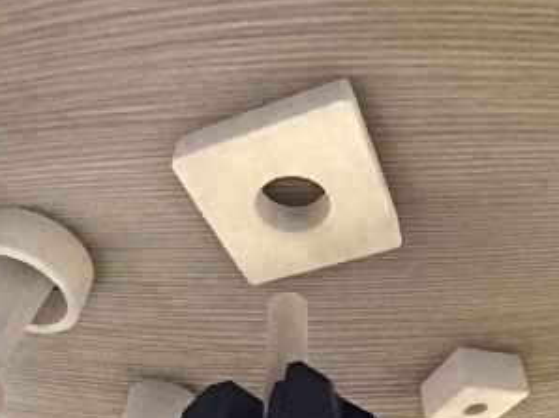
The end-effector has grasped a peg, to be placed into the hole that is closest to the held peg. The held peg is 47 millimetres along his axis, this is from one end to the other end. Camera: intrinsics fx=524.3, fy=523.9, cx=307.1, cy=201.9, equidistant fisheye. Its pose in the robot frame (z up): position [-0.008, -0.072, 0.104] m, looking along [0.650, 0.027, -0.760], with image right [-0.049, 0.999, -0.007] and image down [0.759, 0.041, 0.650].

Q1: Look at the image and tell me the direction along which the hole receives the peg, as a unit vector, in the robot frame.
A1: [0.00, 0.00, -1.00]
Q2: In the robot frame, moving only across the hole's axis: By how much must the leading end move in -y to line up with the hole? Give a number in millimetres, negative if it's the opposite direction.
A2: -0.1
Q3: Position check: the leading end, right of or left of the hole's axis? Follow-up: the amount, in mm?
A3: Left, 0.1 mm
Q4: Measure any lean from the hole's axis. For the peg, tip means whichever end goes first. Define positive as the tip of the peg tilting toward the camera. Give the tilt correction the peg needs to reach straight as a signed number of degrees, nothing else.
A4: -4
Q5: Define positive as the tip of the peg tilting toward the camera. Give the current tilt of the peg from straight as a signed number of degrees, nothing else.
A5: 4
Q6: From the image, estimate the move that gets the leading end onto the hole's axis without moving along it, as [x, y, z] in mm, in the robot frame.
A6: [-14.2, 0.1, 0.0]
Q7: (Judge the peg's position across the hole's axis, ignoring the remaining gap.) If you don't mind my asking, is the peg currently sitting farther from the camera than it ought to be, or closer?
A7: farther
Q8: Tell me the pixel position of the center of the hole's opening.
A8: (292, 207)
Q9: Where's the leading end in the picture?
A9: (288, 301)
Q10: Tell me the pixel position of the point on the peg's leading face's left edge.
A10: (269, 301)
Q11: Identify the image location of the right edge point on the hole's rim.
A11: (330, 208)
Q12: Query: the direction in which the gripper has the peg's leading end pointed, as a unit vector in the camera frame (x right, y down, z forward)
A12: [0.00, -0.70, 0.72]
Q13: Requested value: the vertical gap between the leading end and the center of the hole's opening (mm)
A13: 17.0 mm
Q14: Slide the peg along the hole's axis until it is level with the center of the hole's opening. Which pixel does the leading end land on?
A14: (290, 249)
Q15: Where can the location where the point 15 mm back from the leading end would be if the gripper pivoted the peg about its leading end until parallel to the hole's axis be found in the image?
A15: (286, 356)
